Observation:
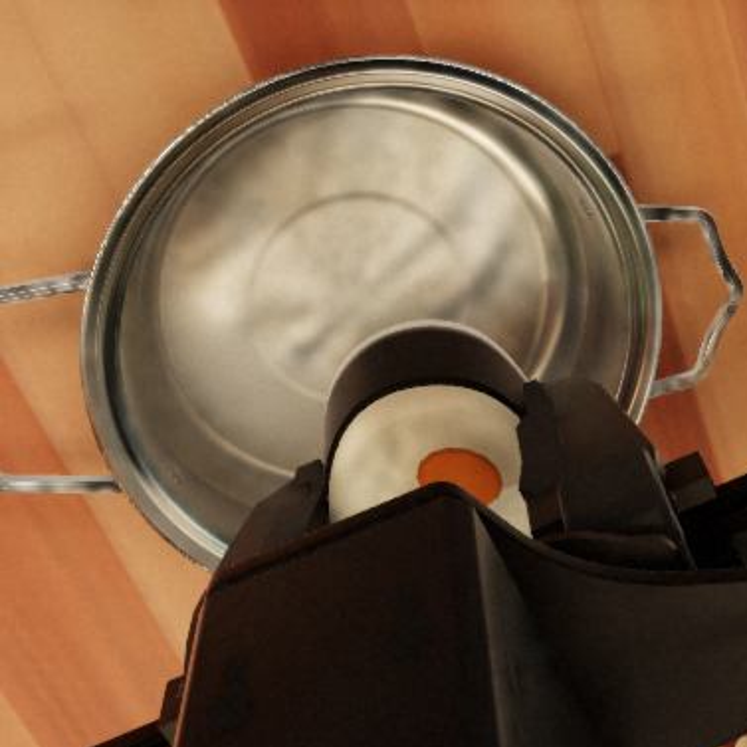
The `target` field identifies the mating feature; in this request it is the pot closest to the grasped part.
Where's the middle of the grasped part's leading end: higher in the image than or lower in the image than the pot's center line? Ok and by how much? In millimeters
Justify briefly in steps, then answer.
Leading end at [437, 425], pot at [394, 352]
Gap along the axis ≈ 20.1 mm
Pushed straight in, it lands at [408, 382]
Its miss has a component of 31.1 px toward the bottom of the picture
Scale that way ≈ 5.5 px/mm
Offset = 31.1 / 5.5 = 5.7 mm
So: lower, 5.7 mm
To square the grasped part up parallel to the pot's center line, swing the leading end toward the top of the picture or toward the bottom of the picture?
down
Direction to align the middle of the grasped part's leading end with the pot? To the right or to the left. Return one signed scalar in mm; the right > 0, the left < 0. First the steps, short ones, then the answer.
Leading end at [437, 425], pot at [394, 352]
Gap along the axis ≈ 20.1 mm
Pushed straight in, it lands at [408, 382]
Its miss has a component of 11.9 px to the right
Scale that way ≈ 5.86 px/mm
Offset = 11.9 / 5.86 = 2.0 mm
So: -2.0
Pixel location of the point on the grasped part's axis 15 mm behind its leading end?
[444, 473]
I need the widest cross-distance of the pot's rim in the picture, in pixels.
576 px
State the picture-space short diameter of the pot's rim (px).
530 px
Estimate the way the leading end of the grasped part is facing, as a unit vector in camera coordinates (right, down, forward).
[-0.20, -0.46, 0.87]
